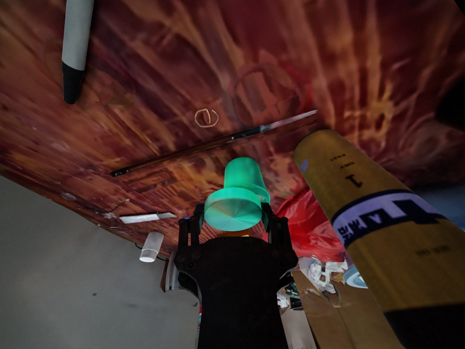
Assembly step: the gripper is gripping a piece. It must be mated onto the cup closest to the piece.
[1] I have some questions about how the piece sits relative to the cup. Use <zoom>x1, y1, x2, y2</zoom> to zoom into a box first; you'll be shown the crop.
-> <zoom>160, 150, 290, 280</zoom>
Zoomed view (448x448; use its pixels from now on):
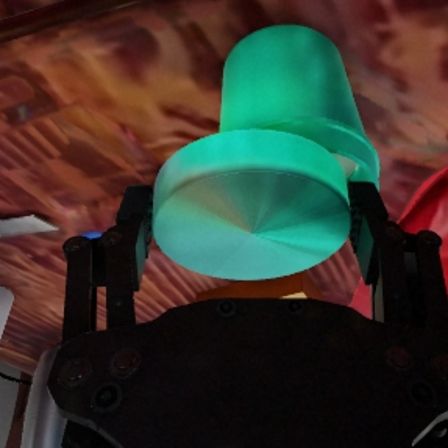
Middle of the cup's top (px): (297, 199)
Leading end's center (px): (250, 193)
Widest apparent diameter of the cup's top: 164 px
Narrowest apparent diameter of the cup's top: 96 px
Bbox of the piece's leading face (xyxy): [154, 129, 346, 243]
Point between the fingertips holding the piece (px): (250, 196)
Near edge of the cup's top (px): (296, 145)
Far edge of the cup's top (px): (298, 243)
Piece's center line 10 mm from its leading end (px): (251, 219)
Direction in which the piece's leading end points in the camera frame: [-0.03, -0.67, 0.74]
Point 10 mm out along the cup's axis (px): (300, 223)
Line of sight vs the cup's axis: 55°
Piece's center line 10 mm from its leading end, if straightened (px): (251, 219)
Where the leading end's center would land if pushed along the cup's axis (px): (250, 185)
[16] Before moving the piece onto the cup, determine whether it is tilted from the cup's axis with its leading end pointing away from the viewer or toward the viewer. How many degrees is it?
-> Toward, 1°
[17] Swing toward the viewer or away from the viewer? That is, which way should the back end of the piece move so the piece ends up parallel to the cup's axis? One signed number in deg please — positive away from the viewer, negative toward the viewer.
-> -1
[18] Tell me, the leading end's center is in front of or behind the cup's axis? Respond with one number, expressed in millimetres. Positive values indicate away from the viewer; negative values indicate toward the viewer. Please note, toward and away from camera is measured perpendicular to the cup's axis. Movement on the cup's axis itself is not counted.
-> -10.3
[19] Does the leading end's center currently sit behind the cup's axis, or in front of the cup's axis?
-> In front
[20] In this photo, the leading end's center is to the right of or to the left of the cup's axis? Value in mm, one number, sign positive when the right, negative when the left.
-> -16.4
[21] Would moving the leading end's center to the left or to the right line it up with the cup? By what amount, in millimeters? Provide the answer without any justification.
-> Right, 16.4 mm
